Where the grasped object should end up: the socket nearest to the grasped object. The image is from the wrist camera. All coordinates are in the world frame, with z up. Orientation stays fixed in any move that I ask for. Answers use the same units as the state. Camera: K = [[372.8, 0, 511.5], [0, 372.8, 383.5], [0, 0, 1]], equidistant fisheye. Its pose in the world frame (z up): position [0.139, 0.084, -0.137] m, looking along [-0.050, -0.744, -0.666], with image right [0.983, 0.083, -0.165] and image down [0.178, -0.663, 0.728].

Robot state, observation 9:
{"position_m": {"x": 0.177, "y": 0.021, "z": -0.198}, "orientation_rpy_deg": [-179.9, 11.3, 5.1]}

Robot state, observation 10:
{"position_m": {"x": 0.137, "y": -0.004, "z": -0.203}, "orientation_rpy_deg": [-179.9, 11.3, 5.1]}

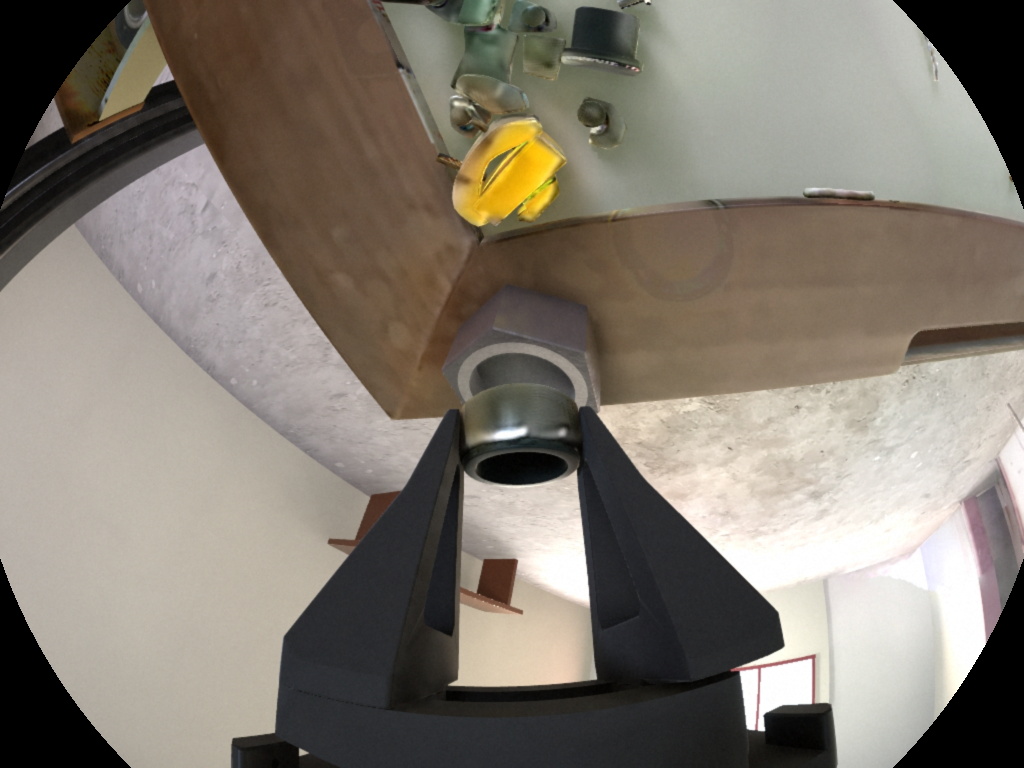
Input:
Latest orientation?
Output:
[-179.9, 11.3, 5.1]
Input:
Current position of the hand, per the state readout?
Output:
{"x": 0.137, "y": -0.004, "z": -0.203}
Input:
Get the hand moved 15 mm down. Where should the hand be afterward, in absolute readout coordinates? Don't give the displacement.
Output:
{"x": 0.137, "y": -0.004, "z": -0.218}
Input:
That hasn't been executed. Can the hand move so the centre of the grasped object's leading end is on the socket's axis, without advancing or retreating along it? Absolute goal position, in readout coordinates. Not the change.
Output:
{"x": 0.136, "y": -0.015, "z": -0.203}
